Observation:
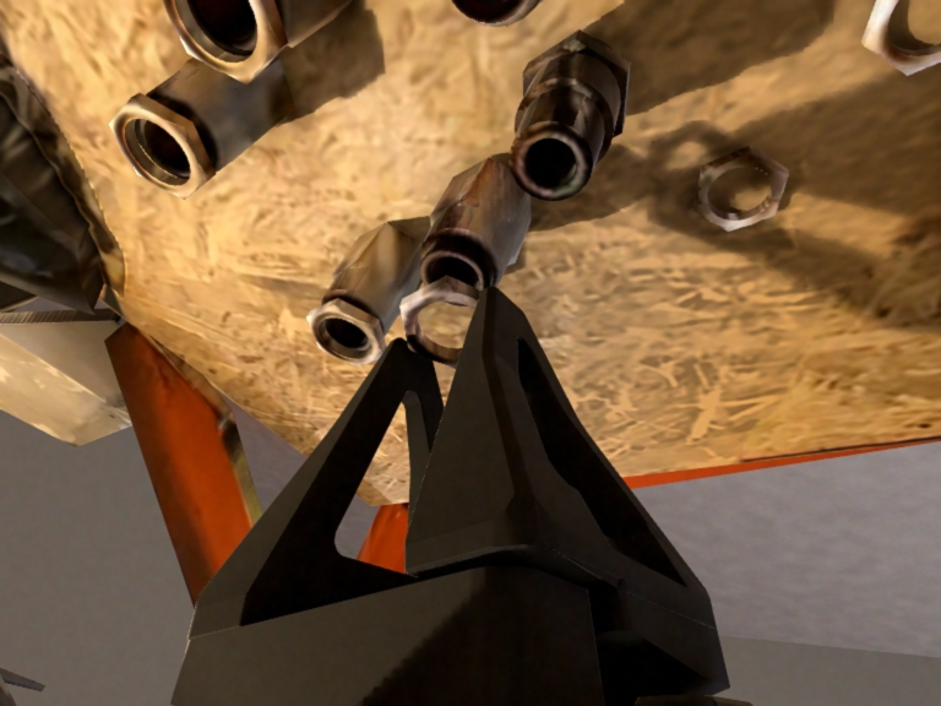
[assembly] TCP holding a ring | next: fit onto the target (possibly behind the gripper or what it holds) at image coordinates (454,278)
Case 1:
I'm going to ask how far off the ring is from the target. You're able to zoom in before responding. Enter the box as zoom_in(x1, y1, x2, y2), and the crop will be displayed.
zoom_in(370, 200, 580, 410)
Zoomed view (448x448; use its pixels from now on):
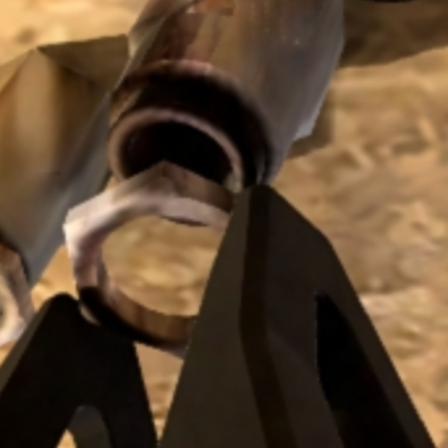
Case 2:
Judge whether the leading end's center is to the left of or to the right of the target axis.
right
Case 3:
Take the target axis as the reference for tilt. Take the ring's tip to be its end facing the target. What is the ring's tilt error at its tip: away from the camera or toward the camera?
The tip is off by 8° away from the camera.
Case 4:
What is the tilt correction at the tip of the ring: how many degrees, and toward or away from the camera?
8° toward the camera
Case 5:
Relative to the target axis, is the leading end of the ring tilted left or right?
left
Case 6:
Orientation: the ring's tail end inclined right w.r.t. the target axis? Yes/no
yes
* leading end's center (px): (177, 258)
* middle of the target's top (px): (181, 166)
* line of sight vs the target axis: 43 degrees
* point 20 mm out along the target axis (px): (132, 266)
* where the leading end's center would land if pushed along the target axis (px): (214, 175)
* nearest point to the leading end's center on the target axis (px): (141, 247)
